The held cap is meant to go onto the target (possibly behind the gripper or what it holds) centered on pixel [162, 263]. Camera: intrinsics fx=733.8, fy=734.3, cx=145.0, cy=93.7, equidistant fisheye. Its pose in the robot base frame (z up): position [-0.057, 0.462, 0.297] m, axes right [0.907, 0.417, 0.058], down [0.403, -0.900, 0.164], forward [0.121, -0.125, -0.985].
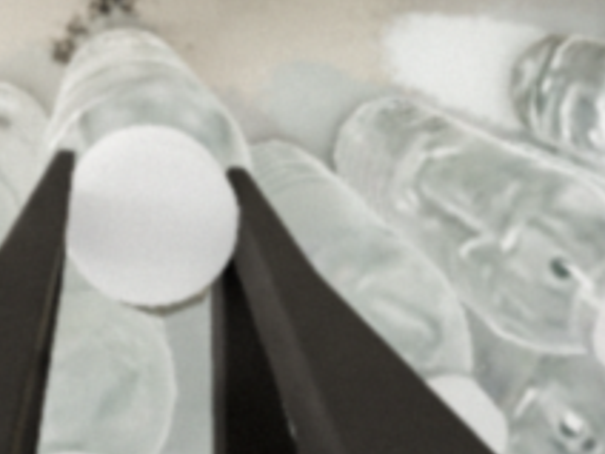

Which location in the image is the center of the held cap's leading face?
(146,203)
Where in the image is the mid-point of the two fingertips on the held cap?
(148,180)
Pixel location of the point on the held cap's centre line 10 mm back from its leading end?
(151,220)
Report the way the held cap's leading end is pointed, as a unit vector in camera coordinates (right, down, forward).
[-0.07, -0.13, 0.99]
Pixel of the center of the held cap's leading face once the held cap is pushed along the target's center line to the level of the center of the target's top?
(145,196)
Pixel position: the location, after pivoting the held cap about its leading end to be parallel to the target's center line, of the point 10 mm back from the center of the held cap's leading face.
(150,222)
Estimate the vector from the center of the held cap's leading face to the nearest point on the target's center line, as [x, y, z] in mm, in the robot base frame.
[8.6, -10.9, 0.0]
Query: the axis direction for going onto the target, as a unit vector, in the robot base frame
[0.00, 0.00, -1.00]
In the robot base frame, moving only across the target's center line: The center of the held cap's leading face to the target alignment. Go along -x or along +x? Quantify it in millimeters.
+x, 8.6 mm
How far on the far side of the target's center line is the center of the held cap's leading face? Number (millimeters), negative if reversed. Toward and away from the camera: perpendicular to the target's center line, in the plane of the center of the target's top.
-13.8
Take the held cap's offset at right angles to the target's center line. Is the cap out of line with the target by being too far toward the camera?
Yes
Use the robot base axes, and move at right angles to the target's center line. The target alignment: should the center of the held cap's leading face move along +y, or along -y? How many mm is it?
-y, 10.9 mm
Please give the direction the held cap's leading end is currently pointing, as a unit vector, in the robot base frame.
[0.01, -0.04, -1.00]
